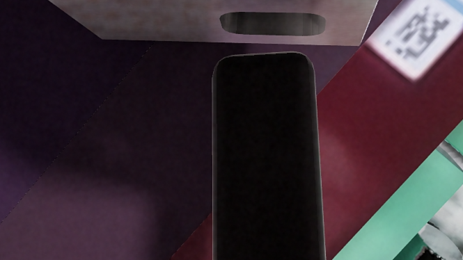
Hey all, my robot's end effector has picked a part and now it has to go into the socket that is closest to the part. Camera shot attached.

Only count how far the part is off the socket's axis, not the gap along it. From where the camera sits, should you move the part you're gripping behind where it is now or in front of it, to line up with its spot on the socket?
In front
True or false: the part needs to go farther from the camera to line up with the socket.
False
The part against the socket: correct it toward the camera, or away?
toward the camera
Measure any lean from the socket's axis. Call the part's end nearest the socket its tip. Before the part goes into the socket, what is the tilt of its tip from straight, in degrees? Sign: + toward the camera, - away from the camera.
-9°
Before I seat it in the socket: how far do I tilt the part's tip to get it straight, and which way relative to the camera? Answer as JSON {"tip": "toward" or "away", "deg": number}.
{"tip": "toward", "deg": 9}
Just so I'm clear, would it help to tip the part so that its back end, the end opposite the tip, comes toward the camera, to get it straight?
No
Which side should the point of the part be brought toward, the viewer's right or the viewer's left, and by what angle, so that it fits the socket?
The viewer's right, 4°
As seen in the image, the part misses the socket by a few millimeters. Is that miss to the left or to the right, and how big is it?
To the left, 2 mm
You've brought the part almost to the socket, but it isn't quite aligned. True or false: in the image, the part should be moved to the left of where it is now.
False
